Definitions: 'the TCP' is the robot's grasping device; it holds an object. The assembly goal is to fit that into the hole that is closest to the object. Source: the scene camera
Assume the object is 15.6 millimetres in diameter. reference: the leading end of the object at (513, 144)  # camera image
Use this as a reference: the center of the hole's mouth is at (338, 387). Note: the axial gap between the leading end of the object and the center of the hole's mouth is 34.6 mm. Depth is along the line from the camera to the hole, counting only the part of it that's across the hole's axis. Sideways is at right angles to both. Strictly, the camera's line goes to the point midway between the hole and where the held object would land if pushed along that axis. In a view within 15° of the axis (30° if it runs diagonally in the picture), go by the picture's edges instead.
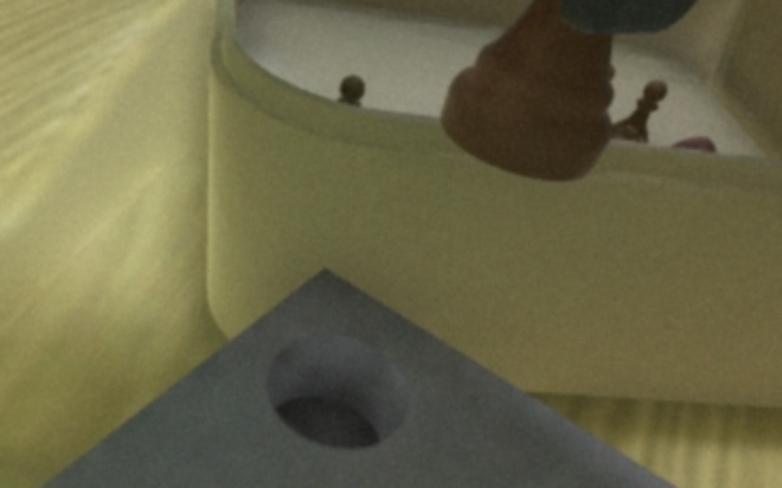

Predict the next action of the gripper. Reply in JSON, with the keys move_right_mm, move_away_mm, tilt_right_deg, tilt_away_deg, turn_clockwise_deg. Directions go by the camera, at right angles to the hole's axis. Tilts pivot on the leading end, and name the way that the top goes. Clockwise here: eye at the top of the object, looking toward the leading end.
{"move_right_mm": -8.7, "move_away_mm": -7.6, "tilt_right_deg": -1, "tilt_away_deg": -8, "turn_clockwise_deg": 0}

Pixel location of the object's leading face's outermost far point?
(519, 119)

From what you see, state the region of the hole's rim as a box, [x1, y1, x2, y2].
[266, 334, 409, 448]

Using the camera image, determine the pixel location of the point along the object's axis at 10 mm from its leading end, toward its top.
(565, 30)

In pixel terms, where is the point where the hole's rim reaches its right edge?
(407, 413)

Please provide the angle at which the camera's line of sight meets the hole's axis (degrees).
40

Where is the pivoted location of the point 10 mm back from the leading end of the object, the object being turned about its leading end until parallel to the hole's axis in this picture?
(562, 34)

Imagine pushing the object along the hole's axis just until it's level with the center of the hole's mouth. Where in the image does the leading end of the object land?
(412, 371)
